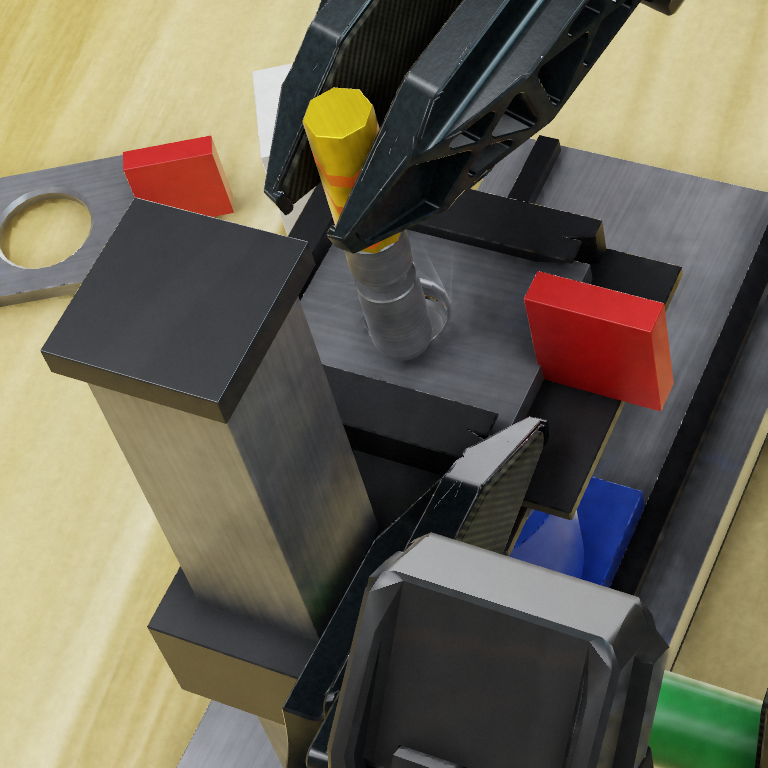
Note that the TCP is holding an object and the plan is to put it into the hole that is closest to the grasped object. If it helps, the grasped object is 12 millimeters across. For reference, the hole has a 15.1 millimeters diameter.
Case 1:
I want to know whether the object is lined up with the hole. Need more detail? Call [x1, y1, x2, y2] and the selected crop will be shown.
[300, 200, 550, 450]
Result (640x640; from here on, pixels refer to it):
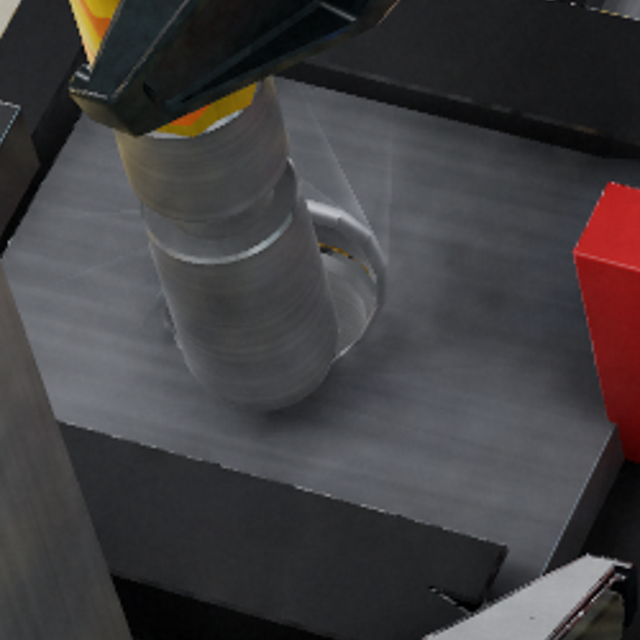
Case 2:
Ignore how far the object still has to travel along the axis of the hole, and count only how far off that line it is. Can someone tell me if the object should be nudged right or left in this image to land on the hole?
It should be nudged right.
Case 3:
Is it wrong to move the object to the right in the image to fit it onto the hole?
No
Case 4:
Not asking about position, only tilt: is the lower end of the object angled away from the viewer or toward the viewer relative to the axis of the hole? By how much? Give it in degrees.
Toward, 1 degree
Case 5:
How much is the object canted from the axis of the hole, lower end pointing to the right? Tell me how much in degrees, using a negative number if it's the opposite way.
0
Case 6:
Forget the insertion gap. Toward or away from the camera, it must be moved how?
Away from the camera
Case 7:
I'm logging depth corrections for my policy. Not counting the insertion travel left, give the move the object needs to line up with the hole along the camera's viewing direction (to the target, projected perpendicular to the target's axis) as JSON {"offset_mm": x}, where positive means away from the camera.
{"offset_mm": 7.5}
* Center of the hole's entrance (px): (276, 289)
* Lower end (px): (267, 359)
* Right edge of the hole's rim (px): (379, 259)
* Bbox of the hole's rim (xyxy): [172, 205, 380, 374]
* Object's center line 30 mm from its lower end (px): (195, 113)
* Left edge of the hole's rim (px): (173, 318)
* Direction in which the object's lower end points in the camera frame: [0.18, 0.57, 0.80]
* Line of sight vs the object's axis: 38 degrees
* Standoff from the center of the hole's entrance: 1.7 mm
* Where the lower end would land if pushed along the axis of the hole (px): (271, 372)
